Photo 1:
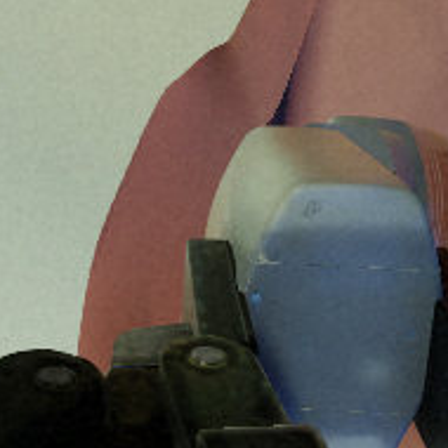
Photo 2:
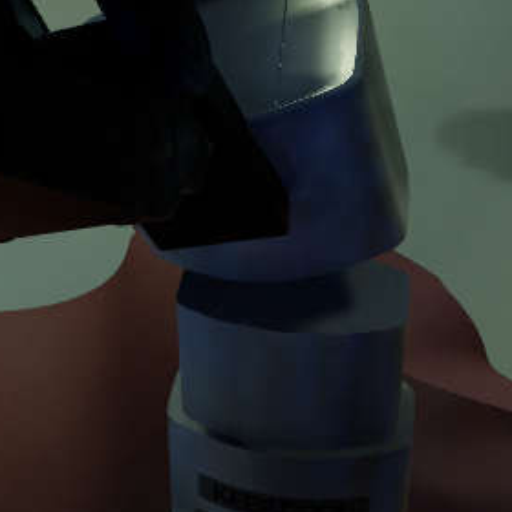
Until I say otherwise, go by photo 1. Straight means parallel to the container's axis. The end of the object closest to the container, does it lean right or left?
It leans left.
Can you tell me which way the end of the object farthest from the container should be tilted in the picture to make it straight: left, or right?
Left
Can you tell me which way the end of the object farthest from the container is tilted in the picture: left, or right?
Right
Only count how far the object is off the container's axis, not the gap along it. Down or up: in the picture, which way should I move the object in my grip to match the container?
up
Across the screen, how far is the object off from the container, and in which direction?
5.3 mm to the left
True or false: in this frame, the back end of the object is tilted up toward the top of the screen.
False
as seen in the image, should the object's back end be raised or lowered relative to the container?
it should be raised.
